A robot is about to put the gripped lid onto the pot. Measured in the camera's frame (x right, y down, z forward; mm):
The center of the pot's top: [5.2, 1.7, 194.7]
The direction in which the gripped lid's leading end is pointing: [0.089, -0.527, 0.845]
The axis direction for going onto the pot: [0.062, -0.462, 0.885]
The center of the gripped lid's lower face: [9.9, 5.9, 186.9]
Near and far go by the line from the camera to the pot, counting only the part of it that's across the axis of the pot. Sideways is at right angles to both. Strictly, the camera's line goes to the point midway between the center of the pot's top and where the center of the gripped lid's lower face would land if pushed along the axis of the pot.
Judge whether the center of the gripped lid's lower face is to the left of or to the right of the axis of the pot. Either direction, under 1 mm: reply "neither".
Right

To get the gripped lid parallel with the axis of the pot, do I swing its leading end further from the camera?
Yes

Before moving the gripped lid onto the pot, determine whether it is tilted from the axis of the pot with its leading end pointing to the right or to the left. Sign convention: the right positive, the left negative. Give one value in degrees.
1
